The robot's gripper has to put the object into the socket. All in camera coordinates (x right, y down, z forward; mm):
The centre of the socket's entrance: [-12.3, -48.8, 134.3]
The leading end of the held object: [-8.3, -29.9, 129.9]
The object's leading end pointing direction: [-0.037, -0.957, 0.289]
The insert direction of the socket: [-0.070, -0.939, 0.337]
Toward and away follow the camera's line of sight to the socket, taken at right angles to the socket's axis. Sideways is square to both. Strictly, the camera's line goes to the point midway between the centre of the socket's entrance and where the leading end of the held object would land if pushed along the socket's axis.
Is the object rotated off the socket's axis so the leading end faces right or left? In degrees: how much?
Right, 2 deg
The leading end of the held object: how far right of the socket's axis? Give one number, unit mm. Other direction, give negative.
3
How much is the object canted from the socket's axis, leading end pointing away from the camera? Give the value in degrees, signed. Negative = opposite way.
-3
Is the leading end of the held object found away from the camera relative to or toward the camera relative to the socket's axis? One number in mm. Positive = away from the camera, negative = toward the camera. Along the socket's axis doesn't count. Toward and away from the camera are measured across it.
2
